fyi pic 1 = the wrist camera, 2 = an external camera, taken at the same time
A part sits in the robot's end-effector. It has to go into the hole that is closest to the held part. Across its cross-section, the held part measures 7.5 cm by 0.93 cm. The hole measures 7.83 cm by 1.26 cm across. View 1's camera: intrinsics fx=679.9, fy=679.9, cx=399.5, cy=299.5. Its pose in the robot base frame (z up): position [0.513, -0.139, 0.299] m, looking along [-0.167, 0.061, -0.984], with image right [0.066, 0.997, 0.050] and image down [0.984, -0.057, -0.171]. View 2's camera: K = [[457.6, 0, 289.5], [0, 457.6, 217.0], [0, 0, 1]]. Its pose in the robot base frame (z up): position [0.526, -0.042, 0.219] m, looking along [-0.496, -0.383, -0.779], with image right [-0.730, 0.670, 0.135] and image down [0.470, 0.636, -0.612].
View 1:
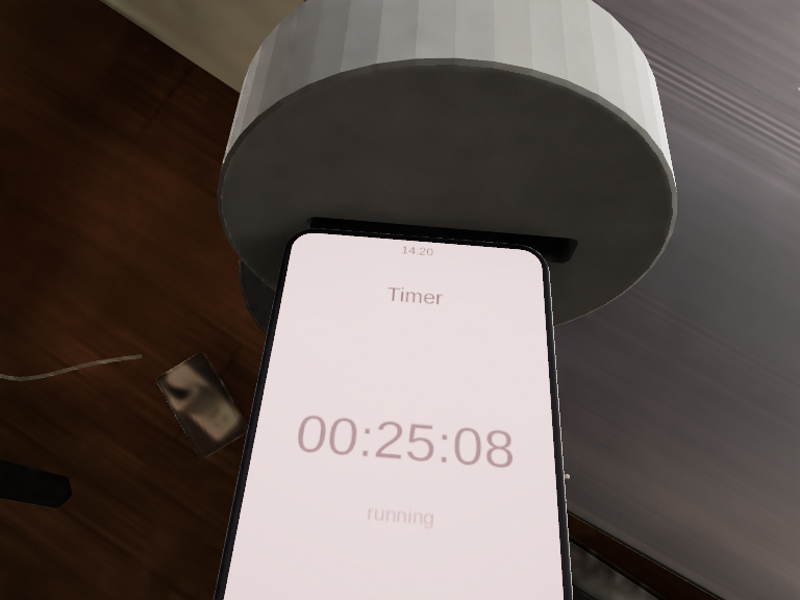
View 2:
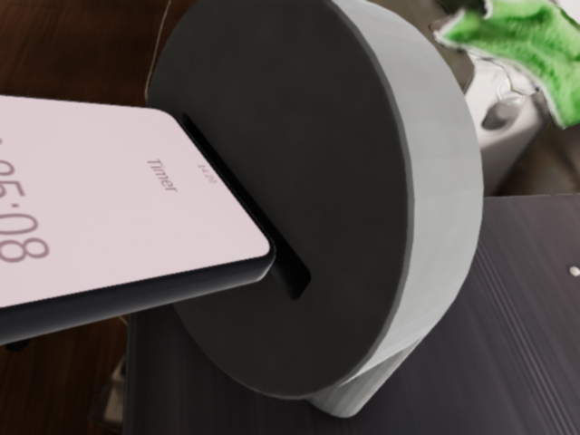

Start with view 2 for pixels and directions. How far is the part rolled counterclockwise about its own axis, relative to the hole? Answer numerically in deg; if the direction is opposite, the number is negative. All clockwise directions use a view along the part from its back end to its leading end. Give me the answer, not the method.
1
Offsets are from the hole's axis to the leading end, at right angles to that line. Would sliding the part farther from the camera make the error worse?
Yes
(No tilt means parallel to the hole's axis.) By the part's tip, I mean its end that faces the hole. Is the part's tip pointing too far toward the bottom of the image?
Yes
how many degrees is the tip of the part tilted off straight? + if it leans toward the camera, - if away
-2°
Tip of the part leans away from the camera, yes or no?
Yes
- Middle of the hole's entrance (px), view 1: (441, 240)
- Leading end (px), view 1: (417, 243)
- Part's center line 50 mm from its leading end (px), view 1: (407, 399)
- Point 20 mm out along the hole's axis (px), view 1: (439, 299)
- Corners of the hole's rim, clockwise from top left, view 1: (306, 216), (580, 239), (568, 263), (308, 242)
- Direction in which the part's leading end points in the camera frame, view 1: [0.06, -0.83, 0.55]
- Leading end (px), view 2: (218, 184)
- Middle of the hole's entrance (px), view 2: (233, 197)
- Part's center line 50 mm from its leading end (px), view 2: (53, 192)
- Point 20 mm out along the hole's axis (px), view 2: (177, 203)
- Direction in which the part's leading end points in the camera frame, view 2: [0.70, -0.09, 0.71]
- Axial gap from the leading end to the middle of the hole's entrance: 1 mm
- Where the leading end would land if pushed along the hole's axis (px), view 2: (222, 184)
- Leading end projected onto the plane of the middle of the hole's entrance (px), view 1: (417, 239)
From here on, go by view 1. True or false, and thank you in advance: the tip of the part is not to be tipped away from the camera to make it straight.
True
